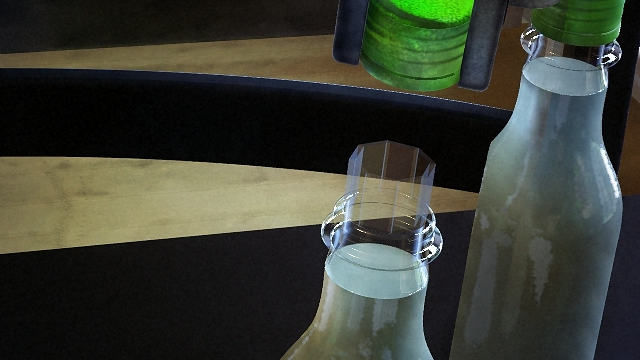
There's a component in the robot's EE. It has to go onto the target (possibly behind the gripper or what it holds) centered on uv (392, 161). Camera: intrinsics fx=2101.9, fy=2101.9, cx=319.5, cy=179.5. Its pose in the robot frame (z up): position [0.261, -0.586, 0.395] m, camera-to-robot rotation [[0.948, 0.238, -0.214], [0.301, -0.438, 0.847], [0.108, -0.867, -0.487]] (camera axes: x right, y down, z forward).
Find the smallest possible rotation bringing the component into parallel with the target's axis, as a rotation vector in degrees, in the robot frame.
[-7, -4, 0]
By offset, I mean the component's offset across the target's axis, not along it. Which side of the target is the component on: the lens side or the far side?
the far side
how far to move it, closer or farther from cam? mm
closer, 1.9 mm
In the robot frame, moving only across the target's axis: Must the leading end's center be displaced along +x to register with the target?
no
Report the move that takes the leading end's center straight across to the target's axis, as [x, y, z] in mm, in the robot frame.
[-0.7, -2.1, 0.0]
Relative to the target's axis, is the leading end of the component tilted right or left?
left
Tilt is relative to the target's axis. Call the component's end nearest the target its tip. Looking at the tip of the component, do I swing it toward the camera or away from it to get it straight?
Toward
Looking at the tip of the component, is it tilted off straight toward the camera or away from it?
Away
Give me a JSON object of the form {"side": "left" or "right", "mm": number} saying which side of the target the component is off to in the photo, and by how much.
{"side": "right", "mm": 1.1}
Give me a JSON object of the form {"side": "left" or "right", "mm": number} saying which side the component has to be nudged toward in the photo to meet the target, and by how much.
{"side": "left", "mm": 1.1}
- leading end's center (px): (412, 59)
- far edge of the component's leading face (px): (416, 29)
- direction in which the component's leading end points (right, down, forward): [-0.13, 0.79, 0.60]
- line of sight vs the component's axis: 56°
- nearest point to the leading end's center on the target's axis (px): (406, 62)
